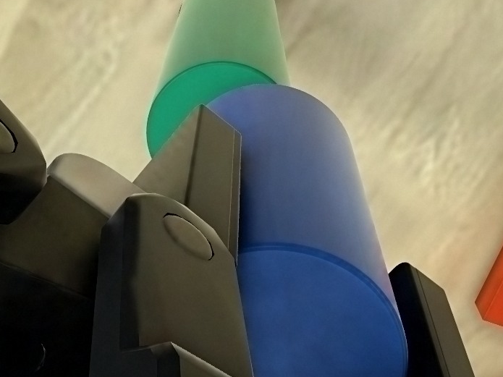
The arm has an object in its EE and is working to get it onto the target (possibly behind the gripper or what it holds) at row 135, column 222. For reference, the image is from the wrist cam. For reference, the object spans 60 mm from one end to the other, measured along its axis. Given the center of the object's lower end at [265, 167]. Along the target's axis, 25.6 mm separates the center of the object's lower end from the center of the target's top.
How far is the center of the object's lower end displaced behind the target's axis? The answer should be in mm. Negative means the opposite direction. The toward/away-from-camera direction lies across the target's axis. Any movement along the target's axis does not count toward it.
-3.5

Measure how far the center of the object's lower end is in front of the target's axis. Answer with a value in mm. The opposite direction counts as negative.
3.5

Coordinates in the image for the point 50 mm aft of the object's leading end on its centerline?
[270, 321]

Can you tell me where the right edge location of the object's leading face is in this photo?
[354, 167]

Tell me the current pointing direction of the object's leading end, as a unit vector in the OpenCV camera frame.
[0.04, -0.34, 0.94]

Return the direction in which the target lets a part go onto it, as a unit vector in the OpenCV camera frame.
[0.03, -0.34, 0.94]

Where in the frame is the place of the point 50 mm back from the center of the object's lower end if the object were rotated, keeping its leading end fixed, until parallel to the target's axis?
[274, 322]

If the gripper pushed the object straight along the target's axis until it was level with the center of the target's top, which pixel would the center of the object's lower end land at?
[262, 118]
